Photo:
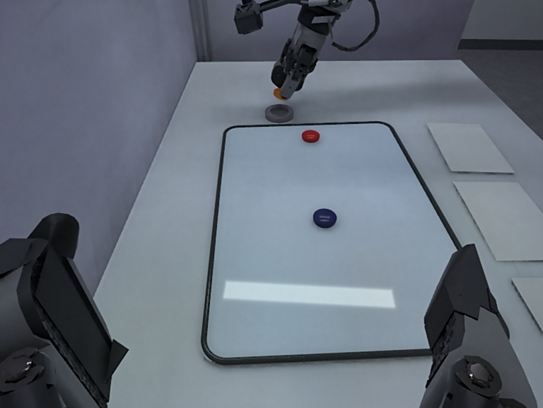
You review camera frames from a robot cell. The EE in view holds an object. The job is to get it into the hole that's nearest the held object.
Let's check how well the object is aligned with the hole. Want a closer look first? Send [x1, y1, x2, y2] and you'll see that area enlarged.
[230, 40, 330, 140]
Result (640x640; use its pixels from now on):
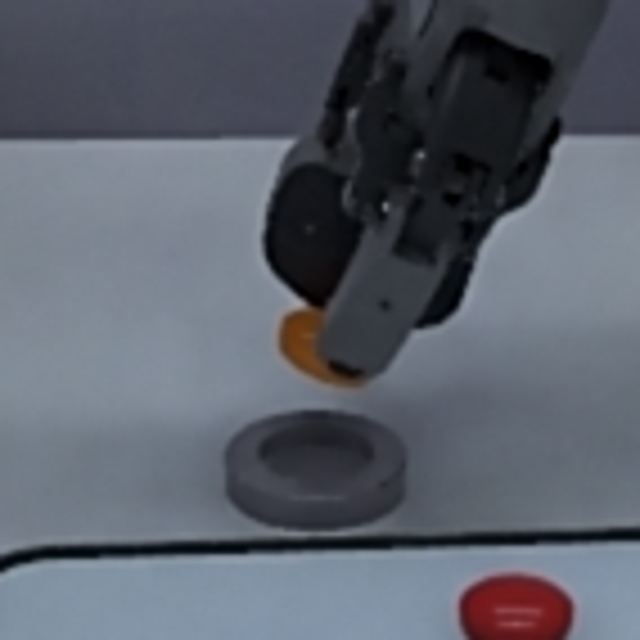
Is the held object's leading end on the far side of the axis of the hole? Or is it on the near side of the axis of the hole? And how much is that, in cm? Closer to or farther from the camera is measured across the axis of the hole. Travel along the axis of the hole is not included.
Hard to tell from this view: somewhere between 0.7 cm to the near side and 0.4 cm to the far side. A closer look or another angle would help.
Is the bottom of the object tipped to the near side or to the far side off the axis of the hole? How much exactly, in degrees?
1 deg to the near side
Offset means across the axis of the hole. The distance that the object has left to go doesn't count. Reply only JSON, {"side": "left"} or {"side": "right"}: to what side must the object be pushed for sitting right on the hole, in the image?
{"side": "left"}
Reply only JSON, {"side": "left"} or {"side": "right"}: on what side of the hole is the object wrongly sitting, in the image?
{"side": "right"}
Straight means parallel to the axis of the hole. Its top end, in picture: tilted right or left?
right
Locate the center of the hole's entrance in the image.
[316, 452]
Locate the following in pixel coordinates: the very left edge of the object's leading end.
[276, 343]
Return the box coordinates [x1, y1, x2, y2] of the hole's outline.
[258, 424, 374, 480]
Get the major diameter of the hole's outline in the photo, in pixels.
116
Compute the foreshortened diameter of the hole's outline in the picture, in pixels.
56
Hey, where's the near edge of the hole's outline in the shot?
[315, 481]
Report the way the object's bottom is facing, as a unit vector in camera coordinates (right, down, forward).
[-0.33, 0.70, 0.63]
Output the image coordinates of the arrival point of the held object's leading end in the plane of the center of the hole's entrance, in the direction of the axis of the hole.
[324, 452]
